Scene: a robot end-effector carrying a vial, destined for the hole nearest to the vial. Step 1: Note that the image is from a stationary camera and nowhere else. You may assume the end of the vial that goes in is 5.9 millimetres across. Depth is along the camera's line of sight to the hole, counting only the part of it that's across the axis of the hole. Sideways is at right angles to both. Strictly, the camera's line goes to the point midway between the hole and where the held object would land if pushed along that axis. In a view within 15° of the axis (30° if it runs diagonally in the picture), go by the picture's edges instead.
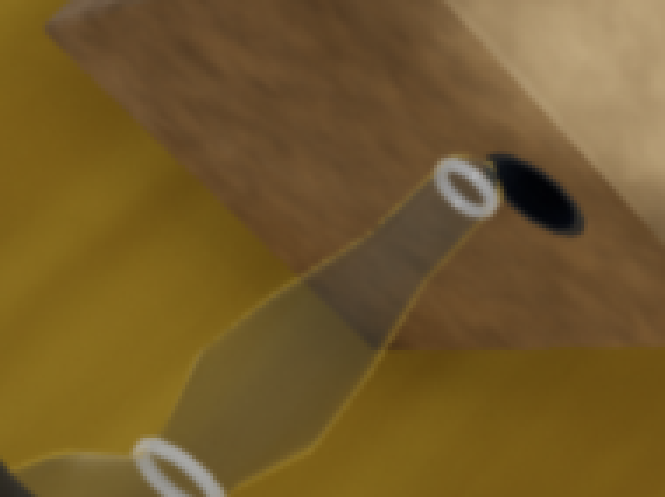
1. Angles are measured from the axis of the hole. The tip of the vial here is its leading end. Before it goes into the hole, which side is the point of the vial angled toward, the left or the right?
It's angled toward the right.
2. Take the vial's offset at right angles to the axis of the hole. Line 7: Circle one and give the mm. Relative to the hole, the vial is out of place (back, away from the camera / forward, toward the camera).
Forward, toward the camera, 2.4 mm
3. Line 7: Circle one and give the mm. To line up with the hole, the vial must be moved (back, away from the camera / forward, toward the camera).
Back, away from the camera, 2.4 mm
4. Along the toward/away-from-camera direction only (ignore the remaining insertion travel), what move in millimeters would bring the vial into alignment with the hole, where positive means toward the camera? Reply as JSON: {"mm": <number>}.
{"mm": -2.4}
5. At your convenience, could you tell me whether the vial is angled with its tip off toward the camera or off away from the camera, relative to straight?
Away
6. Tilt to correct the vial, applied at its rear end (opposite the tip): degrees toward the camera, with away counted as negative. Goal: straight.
-8°
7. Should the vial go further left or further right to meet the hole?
right
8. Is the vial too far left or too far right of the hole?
left
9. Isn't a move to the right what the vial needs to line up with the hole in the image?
Yes
